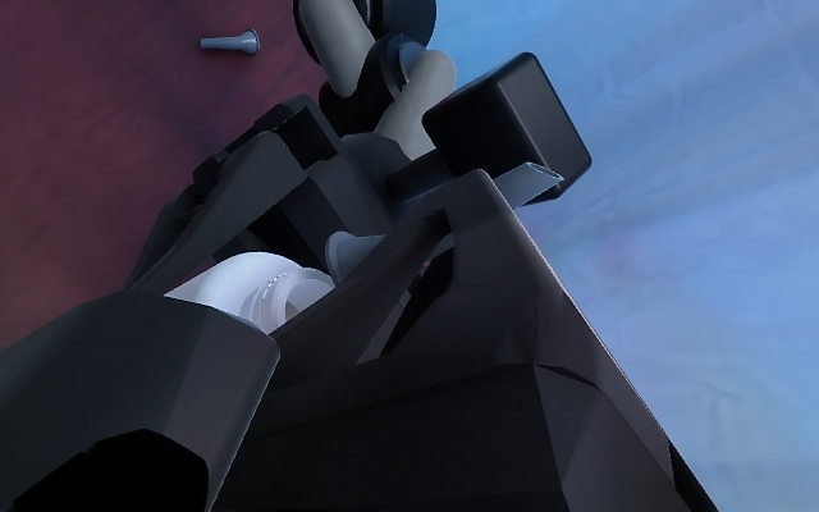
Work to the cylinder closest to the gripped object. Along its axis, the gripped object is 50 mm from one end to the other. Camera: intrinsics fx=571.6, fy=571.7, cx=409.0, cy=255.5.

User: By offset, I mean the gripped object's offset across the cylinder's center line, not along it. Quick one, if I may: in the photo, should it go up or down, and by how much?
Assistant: Down, 5.3 mm
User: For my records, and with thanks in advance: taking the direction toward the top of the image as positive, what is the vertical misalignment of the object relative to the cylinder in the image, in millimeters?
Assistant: +5.3 mm
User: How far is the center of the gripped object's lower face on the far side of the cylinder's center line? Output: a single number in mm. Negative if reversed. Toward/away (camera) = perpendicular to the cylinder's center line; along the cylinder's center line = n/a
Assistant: 7.9
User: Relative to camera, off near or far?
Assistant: Far
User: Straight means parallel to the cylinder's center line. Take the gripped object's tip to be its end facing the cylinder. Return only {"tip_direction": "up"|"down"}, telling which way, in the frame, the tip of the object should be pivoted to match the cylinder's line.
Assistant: {"tip_direction": "up"}
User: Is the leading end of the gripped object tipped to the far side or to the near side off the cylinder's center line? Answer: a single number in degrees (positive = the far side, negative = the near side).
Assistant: -14.3
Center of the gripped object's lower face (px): (358, 277)
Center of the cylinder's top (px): (319, 319)
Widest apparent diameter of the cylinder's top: 112 px
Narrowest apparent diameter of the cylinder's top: 82 px
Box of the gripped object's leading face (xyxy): [325, 233, 388, 322]
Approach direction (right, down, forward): [-0.74, 0.33, 0.58]
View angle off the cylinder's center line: 43.8°
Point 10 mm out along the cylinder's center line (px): (350, 306)
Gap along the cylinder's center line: 8.5 mm
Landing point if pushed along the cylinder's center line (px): (333, 288)
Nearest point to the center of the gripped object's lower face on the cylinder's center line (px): (345, 308)
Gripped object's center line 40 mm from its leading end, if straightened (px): (506, 211)
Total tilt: 15.4°
